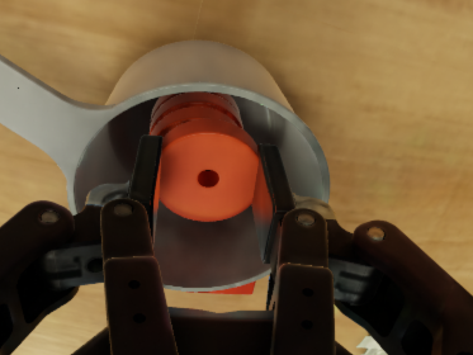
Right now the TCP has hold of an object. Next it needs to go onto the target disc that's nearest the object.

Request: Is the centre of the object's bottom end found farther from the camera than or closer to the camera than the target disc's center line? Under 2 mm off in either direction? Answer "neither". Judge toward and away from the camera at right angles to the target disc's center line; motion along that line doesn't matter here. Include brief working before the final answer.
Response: Leading end at (207,163), target disc at (197,163)
Gap along the axis ≈ 7.5 mm
Pushed straight on, it lands at (206,152)
Its miss has a component of 10.4 px closer to the camera
Scale that way ≈ 2.28 px/mm
Offset = 10.4 / 2.28 = 4.6 mm
Answer: closer
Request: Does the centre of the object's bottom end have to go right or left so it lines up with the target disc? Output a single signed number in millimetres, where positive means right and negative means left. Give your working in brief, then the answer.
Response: Leading end at (207,163), target disc at (197,163)
Gap along the axis ≈ 7.5 mm
Pushed straight on, it lands at (206,152)
Its miss has a component of 10.2 px right
Scale that way ≈ 2.73 px/mm
Offset = 10.2 / 2.73 = 3.7 mm
Answer: -3.7
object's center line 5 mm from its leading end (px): (207,171)
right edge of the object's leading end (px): (260,161)
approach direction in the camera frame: [-0.06, -0.37, 0.93]
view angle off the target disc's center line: 34 deg
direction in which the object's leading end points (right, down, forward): [-0.04, -0.38, 0.92]
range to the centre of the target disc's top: 18.2 cm
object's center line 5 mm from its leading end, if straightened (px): (207,171)
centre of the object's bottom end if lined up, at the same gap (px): (197,174)
